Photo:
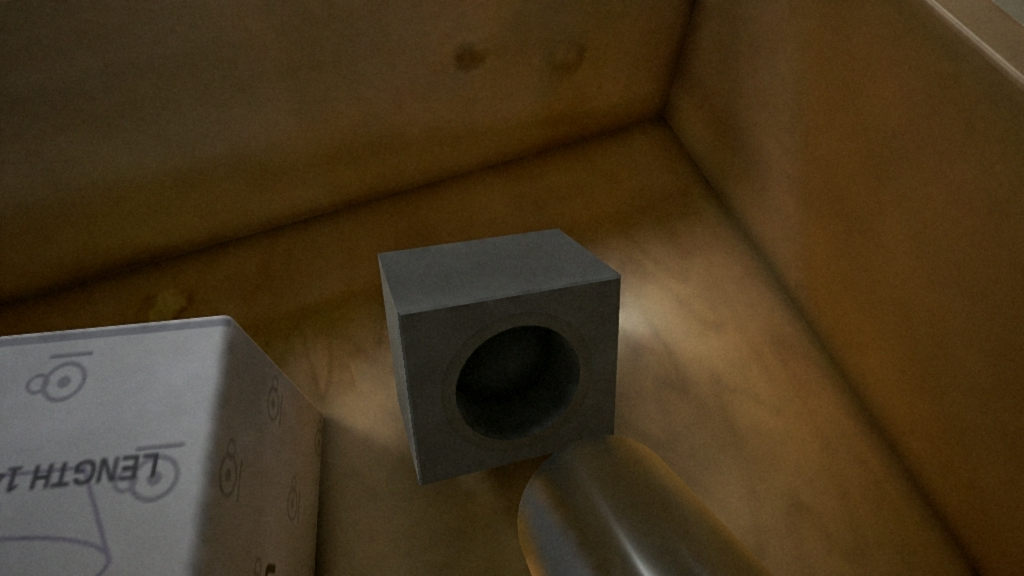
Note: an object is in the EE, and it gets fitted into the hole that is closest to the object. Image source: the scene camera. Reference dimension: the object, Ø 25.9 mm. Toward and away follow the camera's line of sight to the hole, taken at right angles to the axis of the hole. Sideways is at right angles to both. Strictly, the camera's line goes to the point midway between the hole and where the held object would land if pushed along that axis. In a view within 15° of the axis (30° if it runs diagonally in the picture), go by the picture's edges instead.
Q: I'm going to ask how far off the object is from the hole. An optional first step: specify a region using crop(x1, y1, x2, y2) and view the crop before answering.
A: crop(330, 146, 760, 576)
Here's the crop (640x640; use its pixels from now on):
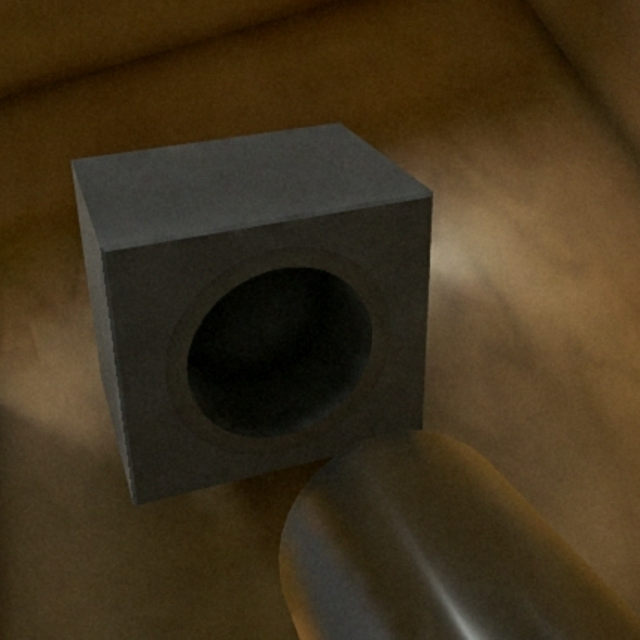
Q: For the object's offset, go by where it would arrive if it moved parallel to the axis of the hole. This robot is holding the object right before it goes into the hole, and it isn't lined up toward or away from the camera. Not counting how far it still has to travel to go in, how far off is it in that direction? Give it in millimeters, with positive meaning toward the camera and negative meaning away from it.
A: -4 mm
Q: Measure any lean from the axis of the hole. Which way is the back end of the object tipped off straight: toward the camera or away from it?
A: The back end is tipped toward the camera.
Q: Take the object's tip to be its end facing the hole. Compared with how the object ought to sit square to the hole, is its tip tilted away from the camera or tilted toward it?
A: Away from the camera
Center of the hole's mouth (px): (282, 355)
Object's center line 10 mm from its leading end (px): (429, 595)
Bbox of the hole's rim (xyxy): [187, 267, 372, 437]
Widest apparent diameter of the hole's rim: 195 px
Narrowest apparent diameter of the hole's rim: 157 px
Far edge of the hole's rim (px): (322, 419)
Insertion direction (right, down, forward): [-0.31, -0.37, 0.88]
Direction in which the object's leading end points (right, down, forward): [-0.22, -0.20, 0.96]
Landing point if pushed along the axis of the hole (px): (293, 376)
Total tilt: 12.1 degrees
